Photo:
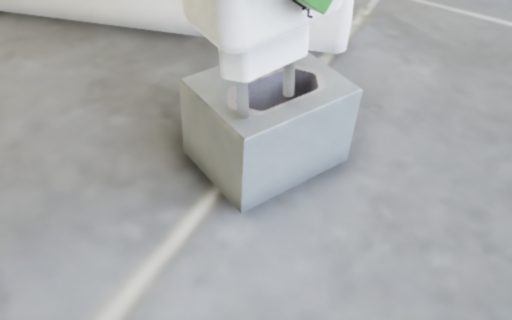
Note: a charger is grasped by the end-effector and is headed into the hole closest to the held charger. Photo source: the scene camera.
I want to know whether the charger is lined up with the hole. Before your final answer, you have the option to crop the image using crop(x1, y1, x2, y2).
crop(100, 0, 380, 280)
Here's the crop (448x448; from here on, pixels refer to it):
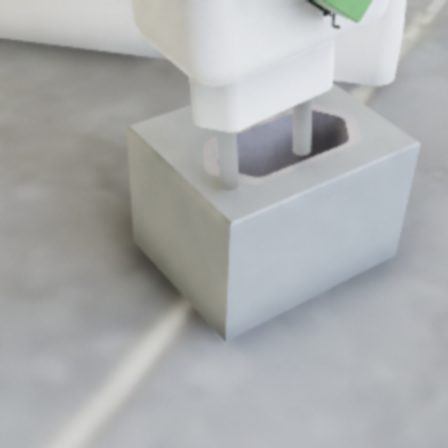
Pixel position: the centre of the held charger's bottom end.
(266, 167)
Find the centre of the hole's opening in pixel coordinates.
(283, 141)
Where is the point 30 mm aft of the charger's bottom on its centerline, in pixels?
(263, 37)
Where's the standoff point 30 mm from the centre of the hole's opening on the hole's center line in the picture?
(295, 12)
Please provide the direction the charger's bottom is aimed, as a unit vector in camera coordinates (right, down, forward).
[0.03, 0.70, 0.71]
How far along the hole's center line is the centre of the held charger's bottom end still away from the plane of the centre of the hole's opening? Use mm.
1.8 mm
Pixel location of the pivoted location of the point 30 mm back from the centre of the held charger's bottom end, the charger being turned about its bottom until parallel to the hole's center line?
(276, 33)
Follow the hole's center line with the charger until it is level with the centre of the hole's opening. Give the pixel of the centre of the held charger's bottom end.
(265, 173)
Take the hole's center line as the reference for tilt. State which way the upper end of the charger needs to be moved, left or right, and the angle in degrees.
Right, 4 degrees
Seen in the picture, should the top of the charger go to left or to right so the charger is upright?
right
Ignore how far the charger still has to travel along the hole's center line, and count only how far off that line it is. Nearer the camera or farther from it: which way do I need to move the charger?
Farther from it.
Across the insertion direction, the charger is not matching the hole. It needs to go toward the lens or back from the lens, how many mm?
Back from the lens, 12.2 mm.
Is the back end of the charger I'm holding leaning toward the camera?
Yes.
